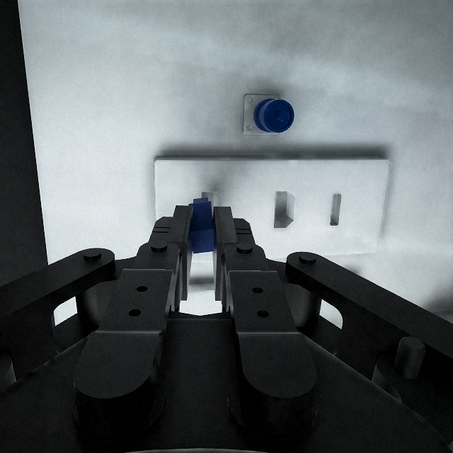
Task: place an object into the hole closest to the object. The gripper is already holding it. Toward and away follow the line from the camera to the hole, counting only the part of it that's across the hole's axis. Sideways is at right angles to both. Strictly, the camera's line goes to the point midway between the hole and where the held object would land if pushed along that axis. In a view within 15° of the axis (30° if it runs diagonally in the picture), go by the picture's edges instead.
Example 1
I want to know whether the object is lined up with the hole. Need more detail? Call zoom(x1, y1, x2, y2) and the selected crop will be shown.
zoom(150, 160, 250, 260)
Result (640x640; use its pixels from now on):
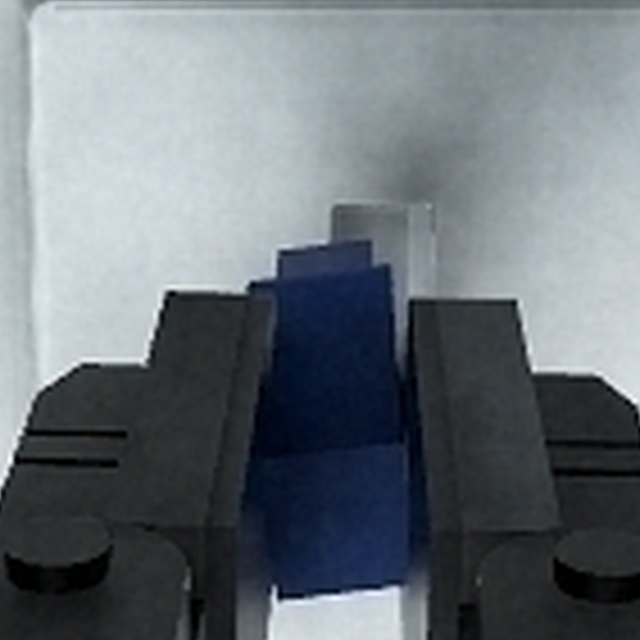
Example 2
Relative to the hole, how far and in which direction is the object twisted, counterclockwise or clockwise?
It's twisted 9° counterclockwise.
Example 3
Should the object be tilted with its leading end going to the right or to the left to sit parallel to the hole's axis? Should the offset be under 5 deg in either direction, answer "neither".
Left
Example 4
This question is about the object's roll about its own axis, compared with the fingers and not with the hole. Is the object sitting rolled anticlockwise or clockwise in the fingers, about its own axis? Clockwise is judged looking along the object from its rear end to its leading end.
Anticlockwise
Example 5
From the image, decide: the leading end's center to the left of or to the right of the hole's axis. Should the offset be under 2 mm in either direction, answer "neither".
Left
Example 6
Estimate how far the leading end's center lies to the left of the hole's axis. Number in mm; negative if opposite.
3
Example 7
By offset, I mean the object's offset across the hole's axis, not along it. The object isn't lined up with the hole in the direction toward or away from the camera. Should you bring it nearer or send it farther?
Farther
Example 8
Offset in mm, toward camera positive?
2 mm
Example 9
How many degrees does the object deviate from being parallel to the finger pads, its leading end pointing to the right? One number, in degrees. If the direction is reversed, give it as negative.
0
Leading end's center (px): (342, 366)
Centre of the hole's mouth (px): (380, 335)
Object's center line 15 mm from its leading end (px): (340, 451)
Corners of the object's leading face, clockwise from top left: (277, 250), (371, 238), (405, 477), (314, 488)
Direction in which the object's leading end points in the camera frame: [-0.04, -0.39, 0.92]
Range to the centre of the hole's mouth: 18.5 cm
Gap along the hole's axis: 9 mm
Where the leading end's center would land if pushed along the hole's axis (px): (325, 334)
